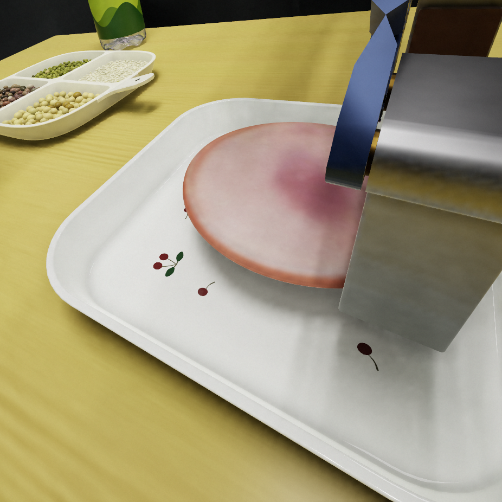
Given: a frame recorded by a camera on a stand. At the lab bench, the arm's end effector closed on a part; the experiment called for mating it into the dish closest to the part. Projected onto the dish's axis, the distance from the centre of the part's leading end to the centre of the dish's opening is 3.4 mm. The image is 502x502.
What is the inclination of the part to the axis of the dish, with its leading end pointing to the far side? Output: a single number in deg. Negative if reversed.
1

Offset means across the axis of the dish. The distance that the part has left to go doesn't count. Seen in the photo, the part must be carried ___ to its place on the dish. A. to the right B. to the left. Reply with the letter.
B

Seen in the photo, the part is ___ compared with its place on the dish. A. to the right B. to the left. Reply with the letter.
A

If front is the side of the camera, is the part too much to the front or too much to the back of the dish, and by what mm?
Too much to the front, 2.1 mm.

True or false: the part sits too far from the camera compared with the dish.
False
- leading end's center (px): [300, 187]
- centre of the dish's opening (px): [284, 190]
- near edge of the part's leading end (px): [302, 288]
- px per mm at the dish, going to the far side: 1.7
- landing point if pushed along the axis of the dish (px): [299, 194]
